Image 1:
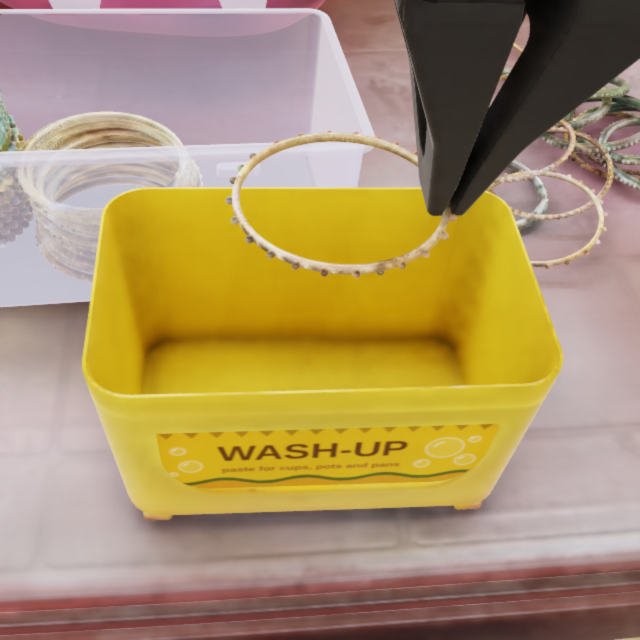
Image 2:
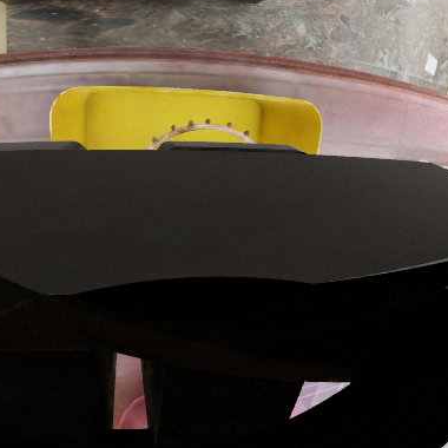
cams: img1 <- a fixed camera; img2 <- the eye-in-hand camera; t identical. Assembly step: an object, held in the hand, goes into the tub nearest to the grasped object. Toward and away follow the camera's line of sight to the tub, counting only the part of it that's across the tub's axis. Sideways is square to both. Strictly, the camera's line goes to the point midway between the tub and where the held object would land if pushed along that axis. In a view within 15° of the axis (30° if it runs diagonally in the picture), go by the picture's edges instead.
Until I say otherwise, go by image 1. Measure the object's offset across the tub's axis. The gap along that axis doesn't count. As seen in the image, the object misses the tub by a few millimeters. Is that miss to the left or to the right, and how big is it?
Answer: To the right, 4.3 mm

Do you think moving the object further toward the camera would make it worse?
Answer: Yes
